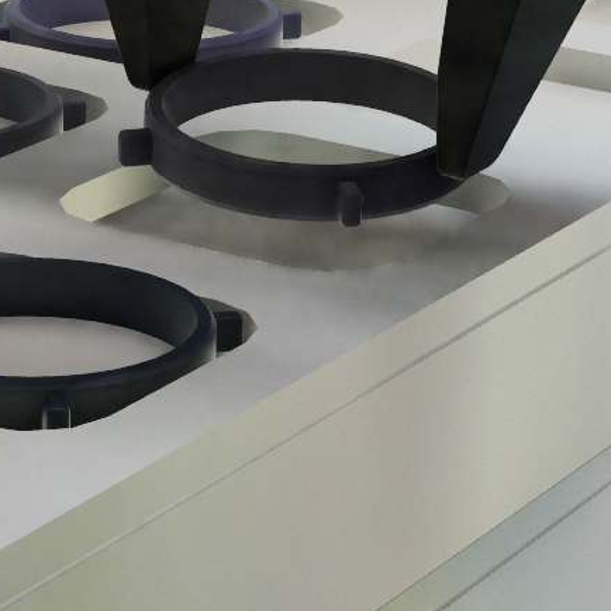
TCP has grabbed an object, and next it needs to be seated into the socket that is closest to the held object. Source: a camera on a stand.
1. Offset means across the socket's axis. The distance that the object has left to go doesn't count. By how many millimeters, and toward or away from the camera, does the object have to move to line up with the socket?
2 mm toward the camera.
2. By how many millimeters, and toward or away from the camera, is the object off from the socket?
2 mm away from the camera.
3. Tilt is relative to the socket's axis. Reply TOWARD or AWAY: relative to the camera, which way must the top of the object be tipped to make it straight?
AWAY
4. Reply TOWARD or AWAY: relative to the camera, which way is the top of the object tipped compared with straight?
TOWARD
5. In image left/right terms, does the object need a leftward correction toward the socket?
Yes
